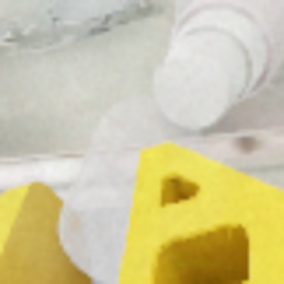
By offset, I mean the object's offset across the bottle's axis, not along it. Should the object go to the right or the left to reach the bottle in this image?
The right
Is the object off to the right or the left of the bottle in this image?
The left
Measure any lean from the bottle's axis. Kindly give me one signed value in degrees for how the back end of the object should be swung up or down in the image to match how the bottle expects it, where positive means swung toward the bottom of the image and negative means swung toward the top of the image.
-7°
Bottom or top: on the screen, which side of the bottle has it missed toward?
bottom
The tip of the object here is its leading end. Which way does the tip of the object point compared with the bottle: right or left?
Left
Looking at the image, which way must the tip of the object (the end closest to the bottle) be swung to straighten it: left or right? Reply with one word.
right
